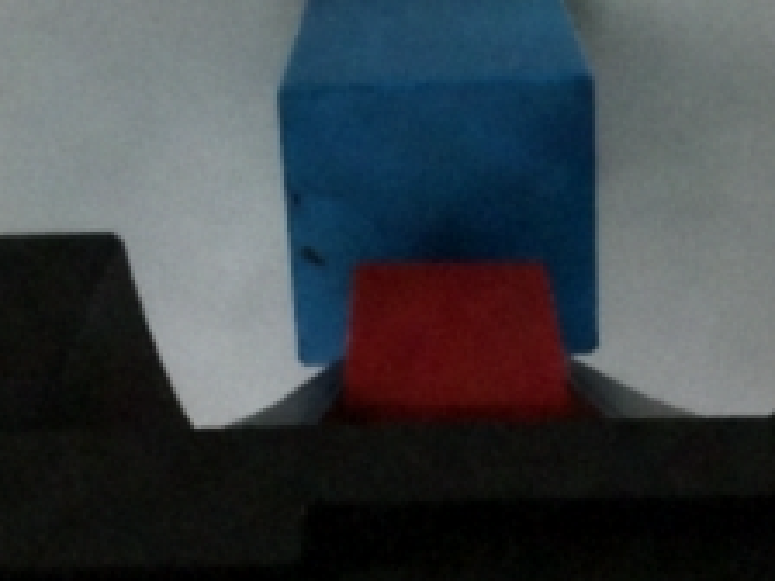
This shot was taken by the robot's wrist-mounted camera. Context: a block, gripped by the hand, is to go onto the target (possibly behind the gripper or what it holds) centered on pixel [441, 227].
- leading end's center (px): [449, 346]
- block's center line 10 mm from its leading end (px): [452, 395]
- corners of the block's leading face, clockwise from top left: [353, 260], [545, 259], [542, 428], [358, 428]
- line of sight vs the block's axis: 39°
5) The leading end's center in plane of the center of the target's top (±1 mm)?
no
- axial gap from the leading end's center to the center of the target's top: 0.0097 m
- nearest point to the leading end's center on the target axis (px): [442, 263]
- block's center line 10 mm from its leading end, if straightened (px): [452, 393]
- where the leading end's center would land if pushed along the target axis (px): [448, 305]
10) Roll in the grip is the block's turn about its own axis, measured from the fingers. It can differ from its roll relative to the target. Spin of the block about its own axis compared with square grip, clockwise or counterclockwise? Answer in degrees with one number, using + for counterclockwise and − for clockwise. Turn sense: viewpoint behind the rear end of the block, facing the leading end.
-1
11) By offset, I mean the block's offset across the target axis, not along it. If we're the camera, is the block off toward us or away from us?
away from us
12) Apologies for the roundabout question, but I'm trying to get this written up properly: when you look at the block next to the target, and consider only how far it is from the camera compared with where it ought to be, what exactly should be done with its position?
Move it closer to the camera
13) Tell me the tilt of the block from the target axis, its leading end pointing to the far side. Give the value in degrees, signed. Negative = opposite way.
-2
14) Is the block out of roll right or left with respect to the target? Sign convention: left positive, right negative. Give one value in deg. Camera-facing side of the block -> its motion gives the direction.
-2
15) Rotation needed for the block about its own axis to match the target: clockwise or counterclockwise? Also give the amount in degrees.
2° counterclockwise
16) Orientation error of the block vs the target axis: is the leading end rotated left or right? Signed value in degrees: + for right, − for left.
0
